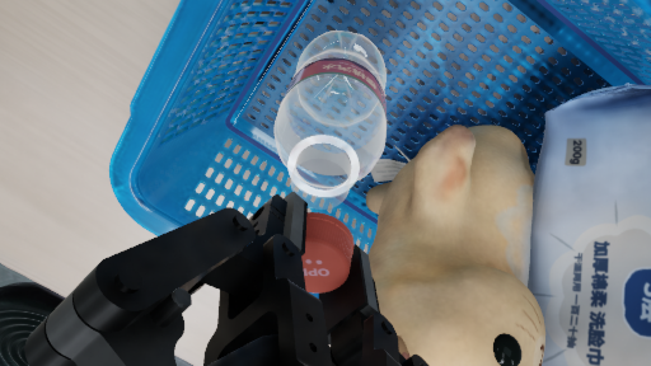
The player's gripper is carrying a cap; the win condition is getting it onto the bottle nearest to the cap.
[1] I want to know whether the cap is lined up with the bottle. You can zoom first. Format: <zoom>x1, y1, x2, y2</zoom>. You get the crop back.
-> <zoom>230, 100, 470, 340</zoom>
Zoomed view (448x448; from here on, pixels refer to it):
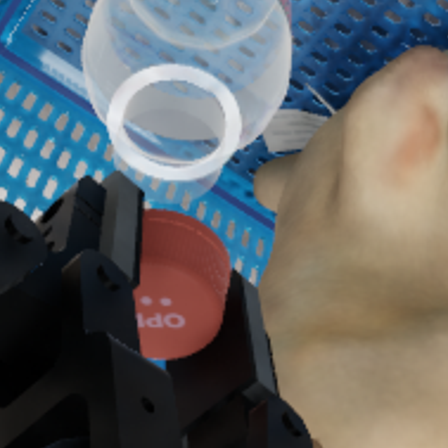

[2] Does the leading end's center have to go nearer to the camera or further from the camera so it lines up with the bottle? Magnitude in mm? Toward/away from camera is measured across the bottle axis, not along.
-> 11.6 mm nearer

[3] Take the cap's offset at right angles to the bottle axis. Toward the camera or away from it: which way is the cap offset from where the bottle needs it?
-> Away

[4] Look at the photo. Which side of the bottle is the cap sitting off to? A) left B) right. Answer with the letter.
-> B

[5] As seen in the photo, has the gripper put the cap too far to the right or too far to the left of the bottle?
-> It has put it too far to the right.

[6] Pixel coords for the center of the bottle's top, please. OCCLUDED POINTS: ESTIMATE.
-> (173, 126)

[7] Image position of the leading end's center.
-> (162, 262)

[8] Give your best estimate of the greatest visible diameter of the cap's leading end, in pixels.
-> 138

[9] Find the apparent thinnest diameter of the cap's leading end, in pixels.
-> 101

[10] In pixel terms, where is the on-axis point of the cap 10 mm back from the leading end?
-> (154, 295)

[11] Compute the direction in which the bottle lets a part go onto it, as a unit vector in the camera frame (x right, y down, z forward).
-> [0.09, -0.50, 0.86]

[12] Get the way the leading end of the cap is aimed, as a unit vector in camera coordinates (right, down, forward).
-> [0.14, -0.58, 0.80]

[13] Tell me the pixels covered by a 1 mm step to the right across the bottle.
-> 4.2

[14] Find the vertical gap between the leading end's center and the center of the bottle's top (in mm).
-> 37.8

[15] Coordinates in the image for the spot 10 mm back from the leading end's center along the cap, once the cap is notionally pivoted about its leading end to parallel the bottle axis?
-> (157, 292)

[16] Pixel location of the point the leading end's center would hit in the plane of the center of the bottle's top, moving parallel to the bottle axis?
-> (178, 169)
